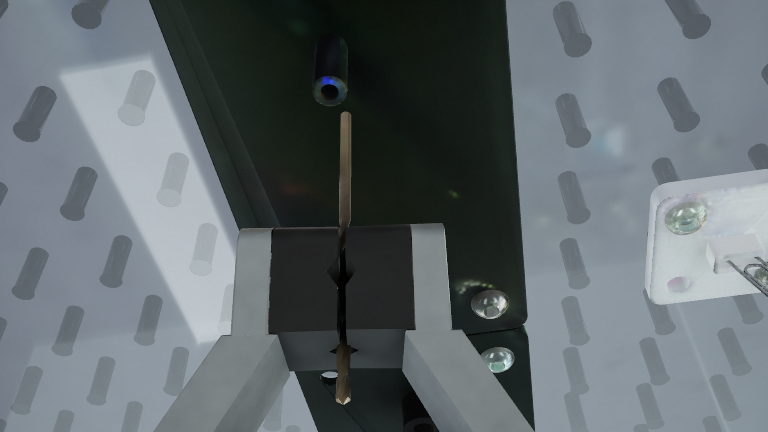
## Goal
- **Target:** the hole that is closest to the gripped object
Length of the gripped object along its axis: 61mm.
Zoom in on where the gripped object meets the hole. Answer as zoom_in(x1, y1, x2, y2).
zoom_in(250, 70, 420, 240)
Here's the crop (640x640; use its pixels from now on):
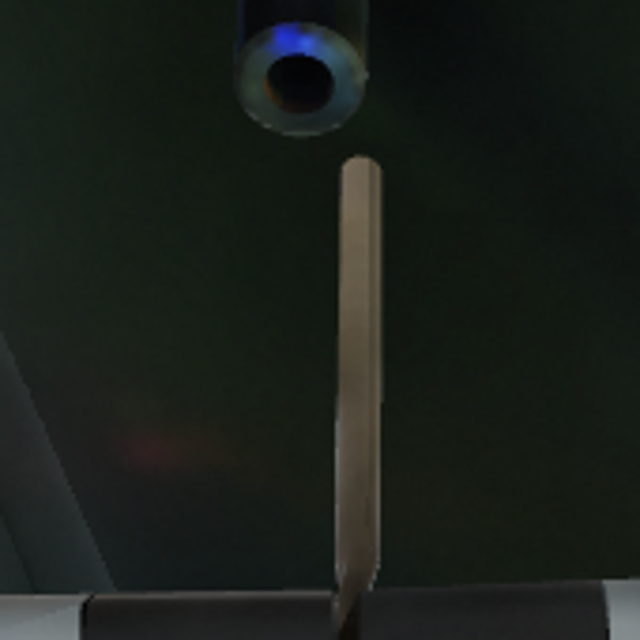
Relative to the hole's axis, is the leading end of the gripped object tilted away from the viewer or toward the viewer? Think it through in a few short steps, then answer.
If it were straight, the gripped object would be seen about 35° from end-on
It's seen about 39° from end-on
Its back end leans 39 - 35 = 4° away from the viewer, so its leading end points toward the viewer
Answer: Toward
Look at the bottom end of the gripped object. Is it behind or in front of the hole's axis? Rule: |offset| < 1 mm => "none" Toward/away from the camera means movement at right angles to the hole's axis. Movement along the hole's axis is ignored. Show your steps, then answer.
Leading end at [361, 169], hole at [299, 84]
Gap along the axis ≈ 7.2 mm
Pushed straight in, it lands at [362, 89]
Its miss has a component of 2.7 px away from the viewer
Scale that way ≈ 16.46 px/mm
Offset = 2.7 / 16.46 = 0.2 mm
Answer: none
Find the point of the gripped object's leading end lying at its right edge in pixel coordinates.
[381, 169]
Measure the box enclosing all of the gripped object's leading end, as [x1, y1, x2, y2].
[341, 153, 381, 184]
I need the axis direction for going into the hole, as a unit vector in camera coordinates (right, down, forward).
[-0.03, -0.67, 0.75]
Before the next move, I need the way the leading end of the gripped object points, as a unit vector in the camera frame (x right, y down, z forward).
[-0.03, -0.72, 0.69]
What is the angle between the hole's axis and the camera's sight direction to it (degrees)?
33°
